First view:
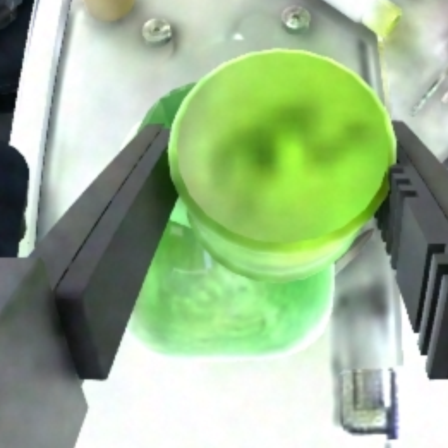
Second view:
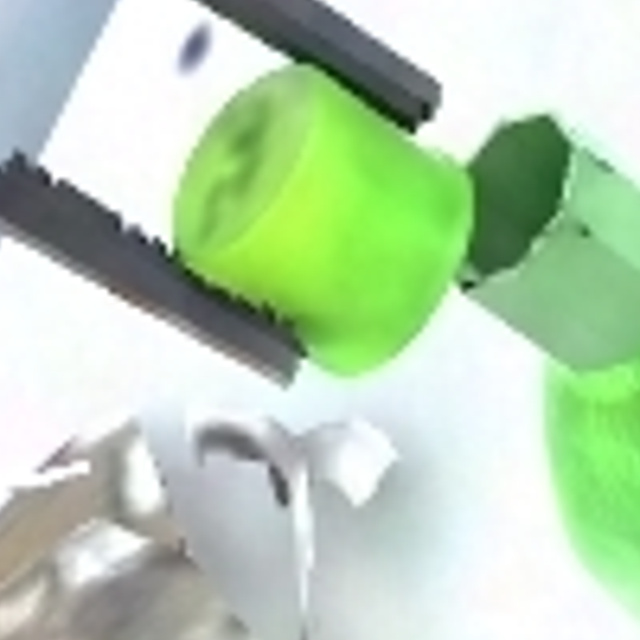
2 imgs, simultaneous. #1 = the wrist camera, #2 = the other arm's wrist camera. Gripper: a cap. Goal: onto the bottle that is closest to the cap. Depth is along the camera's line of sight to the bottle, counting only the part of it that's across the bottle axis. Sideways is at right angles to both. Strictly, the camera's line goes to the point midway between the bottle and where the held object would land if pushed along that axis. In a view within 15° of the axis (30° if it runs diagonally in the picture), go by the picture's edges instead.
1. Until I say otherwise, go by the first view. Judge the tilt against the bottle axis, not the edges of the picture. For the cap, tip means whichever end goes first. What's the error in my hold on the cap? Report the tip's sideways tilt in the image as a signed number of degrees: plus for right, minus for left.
4°
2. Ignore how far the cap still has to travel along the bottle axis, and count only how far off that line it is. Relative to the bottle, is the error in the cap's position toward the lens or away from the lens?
Toward the lens
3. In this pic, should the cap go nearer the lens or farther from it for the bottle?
Farther
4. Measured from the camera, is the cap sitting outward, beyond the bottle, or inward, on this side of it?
Inward
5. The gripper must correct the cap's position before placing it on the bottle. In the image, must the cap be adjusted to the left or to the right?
To the left
